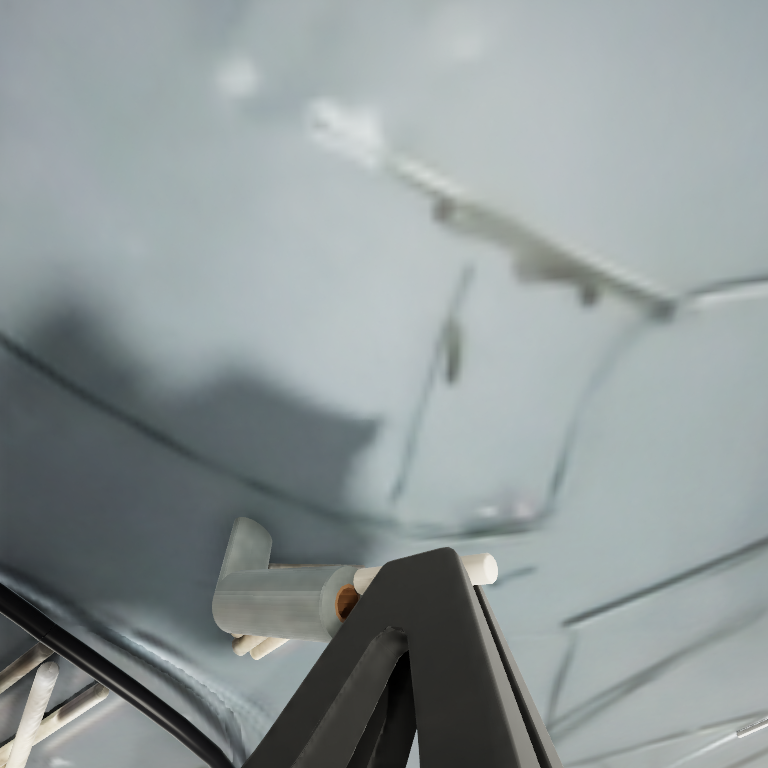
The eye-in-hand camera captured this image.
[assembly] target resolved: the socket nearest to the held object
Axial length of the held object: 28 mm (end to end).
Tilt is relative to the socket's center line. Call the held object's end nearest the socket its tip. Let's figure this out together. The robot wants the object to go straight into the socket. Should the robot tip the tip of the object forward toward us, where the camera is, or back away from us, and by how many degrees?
Back away from us, 3 degrees.
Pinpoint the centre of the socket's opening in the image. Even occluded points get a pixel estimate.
(348, 603)
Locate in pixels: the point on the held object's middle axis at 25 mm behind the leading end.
(475, 569)
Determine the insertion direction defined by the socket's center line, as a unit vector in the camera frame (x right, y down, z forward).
[-0.75, 0.27, 0.60]
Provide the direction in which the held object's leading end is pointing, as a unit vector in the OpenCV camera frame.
[-0.78, 0.31, 0.54]
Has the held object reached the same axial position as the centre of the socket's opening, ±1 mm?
no
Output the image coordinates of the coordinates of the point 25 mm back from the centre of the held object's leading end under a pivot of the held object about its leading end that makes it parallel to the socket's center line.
(472, 579)
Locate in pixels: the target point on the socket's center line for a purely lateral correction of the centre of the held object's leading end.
(359, 603)
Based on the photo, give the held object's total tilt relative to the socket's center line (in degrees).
5°
